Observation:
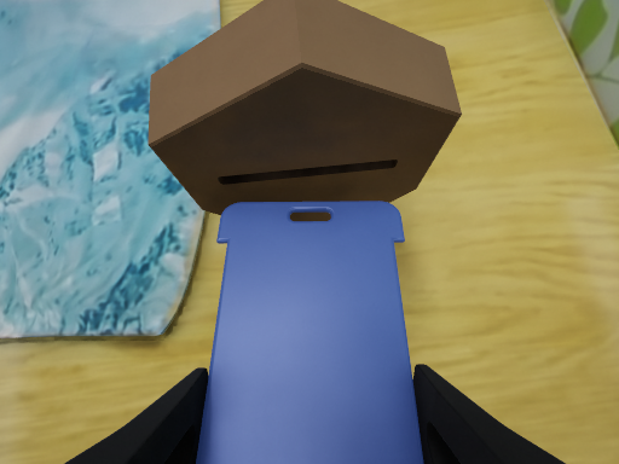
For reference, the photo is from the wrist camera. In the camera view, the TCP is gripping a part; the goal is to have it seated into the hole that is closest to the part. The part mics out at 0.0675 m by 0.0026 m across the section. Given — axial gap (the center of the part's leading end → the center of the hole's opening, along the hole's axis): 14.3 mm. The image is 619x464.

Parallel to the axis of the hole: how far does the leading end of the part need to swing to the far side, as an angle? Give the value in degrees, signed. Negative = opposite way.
-15

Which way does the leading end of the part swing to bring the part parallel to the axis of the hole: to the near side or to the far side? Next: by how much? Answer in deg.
Near side, 15°

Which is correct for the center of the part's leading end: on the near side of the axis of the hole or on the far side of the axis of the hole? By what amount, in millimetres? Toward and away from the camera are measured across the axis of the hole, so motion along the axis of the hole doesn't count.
Near side, 2.9 mm

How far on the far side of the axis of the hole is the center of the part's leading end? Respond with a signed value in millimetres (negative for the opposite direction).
-2.9

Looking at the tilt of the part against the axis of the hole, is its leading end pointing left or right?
Right

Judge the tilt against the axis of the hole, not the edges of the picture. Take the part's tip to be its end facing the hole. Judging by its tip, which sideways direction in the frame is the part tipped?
Right
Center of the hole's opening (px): (308, 172)
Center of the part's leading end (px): (310, 202)
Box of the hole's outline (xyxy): [216, 159, 398, 184]
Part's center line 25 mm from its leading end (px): (310, 259)
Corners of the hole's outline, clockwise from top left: (216, 177), (398, 159), (395, 167), (220, 184)
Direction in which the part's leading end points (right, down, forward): [0.00, -0.84, 0.54]
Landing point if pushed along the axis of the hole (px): (307, 169)
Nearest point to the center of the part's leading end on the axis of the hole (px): (311, 205)
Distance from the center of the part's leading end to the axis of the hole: 2.9 mm
